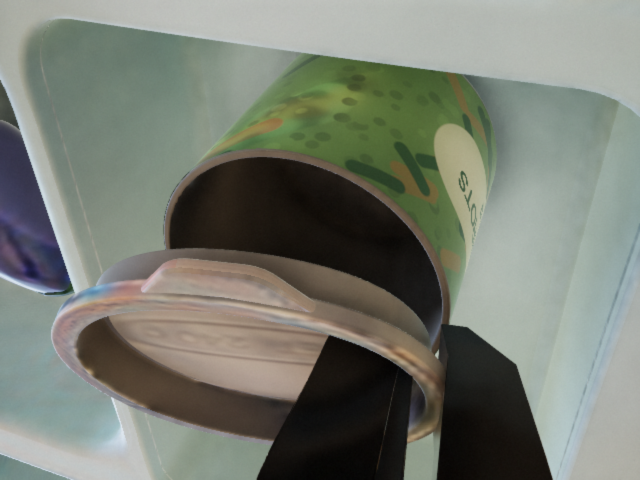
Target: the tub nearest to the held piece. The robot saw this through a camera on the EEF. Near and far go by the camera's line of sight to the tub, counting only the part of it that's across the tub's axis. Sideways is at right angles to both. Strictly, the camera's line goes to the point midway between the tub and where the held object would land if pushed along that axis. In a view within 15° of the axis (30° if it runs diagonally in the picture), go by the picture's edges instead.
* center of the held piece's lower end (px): [262, 333]
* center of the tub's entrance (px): [298, 283]
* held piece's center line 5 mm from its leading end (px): [256, 360]
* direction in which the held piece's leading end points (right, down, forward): [0.15, -0.83, 0.54]
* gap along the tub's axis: 22.3 mm
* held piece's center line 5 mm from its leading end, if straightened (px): [249, 354]
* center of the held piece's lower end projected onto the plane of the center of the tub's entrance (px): [309, 253]
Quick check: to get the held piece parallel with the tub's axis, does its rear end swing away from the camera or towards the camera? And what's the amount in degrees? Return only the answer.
towards, 12 degrees
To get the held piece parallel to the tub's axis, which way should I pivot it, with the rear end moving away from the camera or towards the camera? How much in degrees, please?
towards, 12 degrees
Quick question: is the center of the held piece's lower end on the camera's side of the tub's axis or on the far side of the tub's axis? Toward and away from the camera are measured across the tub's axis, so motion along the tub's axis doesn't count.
camera's side
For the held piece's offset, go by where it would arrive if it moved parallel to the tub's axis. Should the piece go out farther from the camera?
Yes
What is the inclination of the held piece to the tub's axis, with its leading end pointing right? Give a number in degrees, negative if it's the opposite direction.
-17
